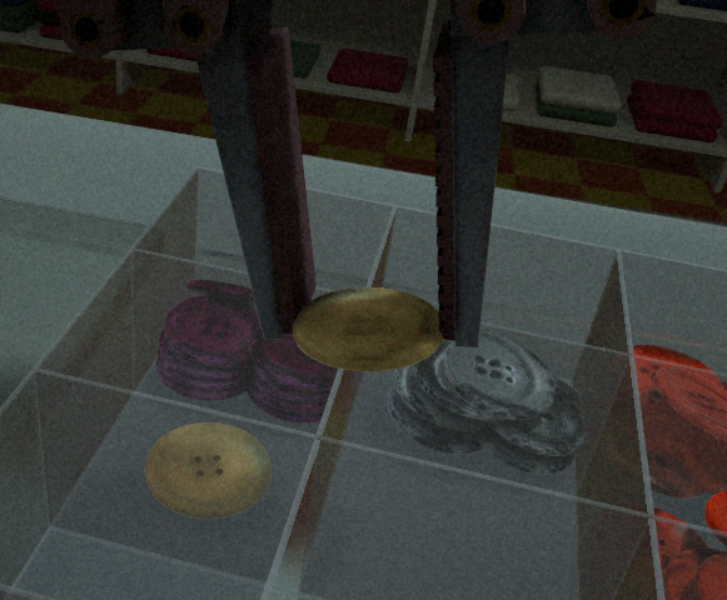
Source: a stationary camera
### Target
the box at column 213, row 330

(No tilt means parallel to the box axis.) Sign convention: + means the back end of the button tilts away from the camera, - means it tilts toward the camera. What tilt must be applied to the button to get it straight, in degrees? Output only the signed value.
-6
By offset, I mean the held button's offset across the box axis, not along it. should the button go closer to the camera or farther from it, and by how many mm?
farther from the camera, 6 mm
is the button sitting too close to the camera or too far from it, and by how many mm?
too close to the camera, 6 mm
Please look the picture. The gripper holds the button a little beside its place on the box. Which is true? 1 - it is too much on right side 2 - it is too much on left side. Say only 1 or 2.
1
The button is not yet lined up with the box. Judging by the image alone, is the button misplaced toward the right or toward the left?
Toward the right
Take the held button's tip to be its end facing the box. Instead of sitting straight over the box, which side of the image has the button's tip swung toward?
Right
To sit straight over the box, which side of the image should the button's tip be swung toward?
Left
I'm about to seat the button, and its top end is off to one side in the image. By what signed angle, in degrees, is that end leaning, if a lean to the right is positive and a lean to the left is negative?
-8°
